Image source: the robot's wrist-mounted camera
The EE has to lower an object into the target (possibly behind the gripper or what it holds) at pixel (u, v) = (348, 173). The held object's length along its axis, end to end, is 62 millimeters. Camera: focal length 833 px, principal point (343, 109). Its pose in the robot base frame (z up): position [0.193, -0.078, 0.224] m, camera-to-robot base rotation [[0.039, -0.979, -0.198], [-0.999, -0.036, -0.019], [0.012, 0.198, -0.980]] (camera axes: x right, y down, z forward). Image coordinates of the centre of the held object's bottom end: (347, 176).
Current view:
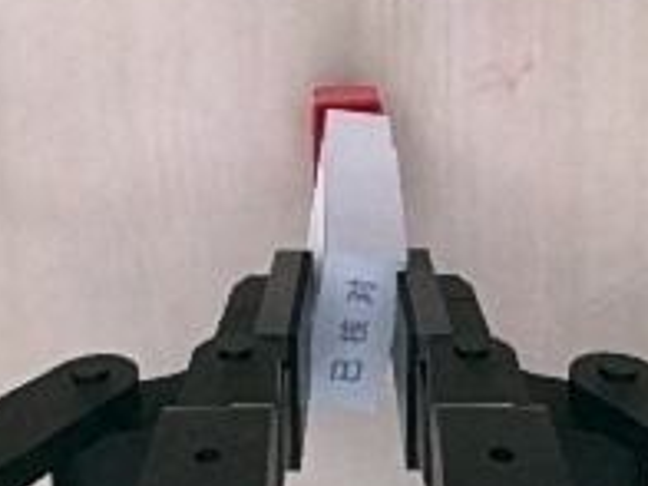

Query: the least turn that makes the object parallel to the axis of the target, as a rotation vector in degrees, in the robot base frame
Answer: [0, 11, 0]

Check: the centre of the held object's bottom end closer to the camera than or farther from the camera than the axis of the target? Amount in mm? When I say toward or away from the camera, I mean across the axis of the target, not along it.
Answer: closer, 0.4 mm

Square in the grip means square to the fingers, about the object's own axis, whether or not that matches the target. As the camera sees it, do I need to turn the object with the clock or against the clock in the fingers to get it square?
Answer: against

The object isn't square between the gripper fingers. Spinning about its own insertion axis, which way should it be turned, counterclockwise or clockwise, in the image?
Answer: counterclockwise

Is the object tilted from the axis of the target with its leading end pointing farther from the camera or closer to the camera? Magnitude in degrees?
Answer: closer, 11.0°

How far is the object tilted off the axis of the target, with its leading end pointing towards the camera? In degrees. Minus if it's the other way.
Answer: 11.0

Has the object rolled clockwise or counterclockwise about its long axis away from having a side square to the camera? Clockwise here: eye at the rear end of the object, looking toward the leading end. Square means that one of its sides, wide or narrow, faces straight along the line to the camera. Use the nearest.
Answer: clockwise

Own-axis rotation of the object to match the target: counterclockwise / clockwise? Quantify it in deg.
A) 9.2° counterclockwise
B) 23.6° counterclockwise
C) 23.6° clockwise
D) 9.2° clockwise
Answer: A

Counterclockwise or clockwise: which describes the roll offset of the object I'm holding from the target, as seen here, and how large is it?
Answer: Clockwise, 9.2°.

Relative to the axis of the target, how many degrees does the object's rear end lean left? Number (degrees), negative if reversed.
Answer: 0.9

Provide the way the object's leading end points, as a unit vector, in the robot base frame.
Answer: [0.19, 0.00, -0.98]
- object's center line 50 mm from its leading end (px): (351, 296)
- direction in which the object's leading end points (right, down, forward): [-0.01, -0.38, 0.92]

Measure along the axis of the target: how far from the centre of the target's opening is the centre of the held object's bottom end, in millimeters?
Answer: Can't tell exactly at this size: about 0 to 9 mm. A closer look would help.
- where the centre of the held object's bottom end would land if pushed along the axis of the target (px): (347, 171)
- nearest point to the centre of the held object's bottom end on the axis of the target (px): (349, 178)
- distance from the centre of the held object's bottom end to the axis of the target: 0.5 mm
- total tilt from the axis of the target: 11.0°
